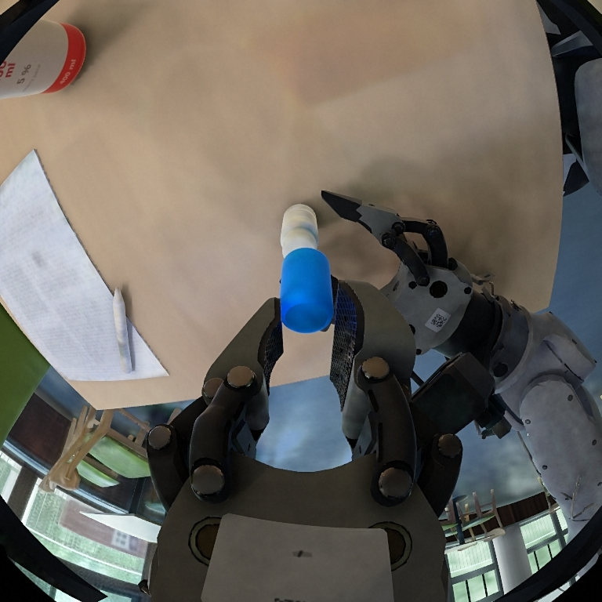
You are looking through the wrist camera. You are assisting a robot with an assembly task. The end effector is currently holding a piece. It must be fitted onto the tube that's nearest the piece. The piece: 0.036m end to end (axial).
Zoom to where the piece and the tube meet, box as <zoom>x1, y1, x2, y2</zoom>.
<zoom>230, 180, 390, 340</zoom>
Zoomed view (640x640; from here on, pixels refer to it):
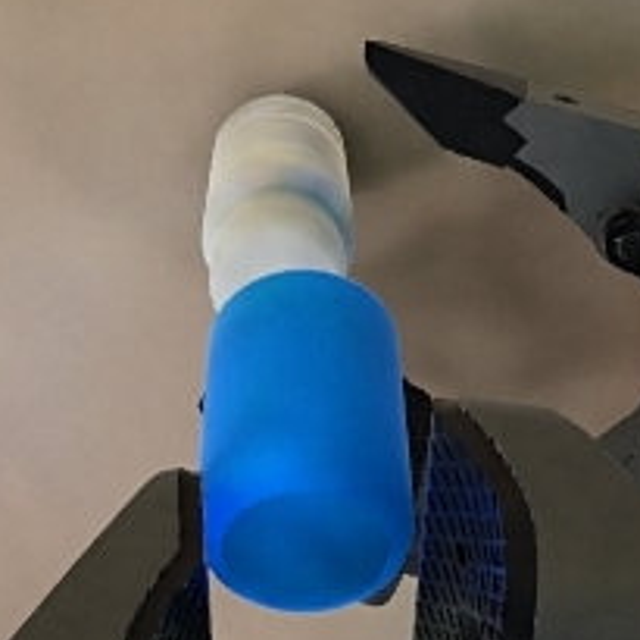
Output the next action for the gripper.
Tilt the piece's tail end 8.4° towards the camera, pivoting on its leading end. Shift the piece 3 mm left and 7 mm away from the camera. Then slide it straight on.
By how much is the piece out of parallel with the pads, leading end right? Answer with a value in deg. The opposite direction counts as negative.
-1.4
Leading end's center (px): (303, 347)
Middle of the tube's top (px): (278, 285)
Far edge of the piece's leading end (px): (303, 419)
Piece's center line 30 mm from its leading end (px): (305, 512)
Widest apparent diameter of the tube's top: 140 px
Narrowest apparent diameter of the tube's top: 126 px
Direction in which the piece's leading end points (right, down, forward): [0.01, -0.69, 0.72]
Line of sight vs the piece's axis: 37.2°
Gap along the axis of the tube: 32 mm
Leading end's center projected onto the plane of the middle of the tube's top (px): (299, 247)
